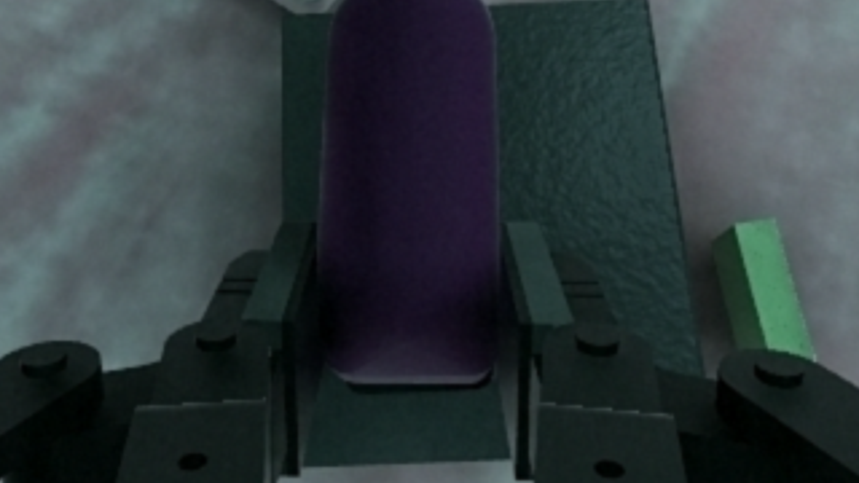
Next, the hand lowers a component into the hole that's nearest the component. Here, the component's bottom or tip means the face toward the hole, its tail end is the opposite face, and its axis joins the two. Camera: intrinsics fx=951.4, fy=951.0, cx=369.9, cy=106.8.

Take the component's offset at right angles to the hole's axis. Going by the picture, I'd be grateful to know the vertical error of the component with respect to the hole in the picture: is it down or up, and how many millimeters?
Down, 1.8 mm
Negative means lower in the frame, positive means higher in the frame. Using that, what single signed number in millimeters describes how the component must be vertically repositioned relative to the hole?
+1.8 mm
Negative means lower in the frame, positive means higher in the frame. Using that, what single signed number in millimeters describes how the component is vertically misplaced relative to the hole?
-1.8 mm
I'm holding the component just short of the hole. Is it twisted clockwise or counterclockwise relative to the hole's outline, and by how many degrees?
Clockwise, 3 degrees.
